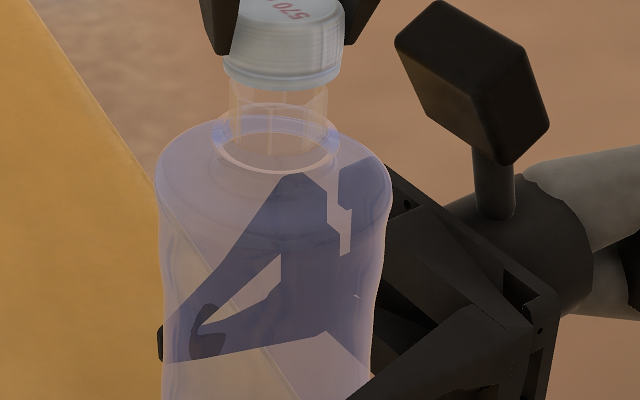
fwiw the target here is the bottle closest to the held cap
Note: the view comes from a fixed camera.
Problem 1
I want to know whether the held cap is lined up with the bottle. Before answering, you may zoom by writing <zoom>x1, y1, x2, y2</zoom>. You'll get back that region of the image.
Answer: <zoom>170, 0, 350, 180</zoom>
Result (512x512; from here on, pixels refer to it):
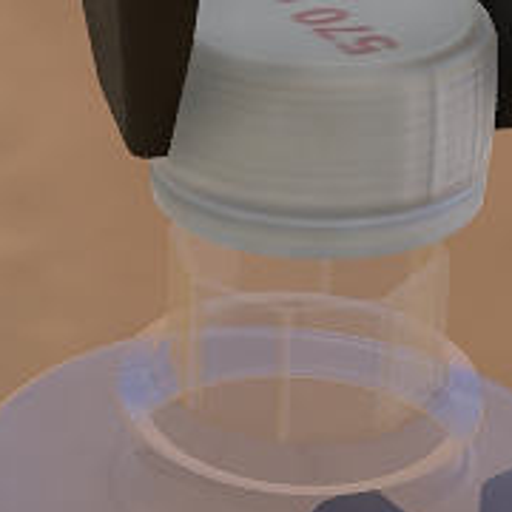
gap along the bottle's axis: 6.2 mm
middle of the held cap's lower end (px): [318, 194]
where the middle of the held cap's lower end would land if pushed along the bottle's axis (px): [315, 250]
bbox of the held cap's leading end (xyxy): [151, 131, 483, 262]
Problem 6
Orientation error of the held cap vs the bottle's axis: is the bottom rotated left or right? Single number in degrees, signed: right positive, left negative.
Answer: 1
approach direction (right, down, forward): [-0.05, 0.81, 0.58]
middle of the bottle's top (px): [308, 241]
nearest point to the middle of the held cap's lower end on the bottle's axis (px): [310, 185]
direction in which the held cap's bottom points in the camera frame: [-0.03, 0.87, 0.48]
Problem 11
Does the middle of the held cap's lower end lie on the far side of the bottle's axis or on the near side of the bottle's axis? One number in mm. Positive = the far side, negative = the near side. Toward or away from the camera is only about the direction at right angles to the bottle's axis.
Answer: -1.6
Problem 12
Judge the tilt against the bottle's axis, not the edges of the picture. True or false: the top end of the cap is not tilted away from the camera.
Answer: False
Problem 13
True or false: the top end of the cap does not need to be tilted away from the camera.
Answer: True
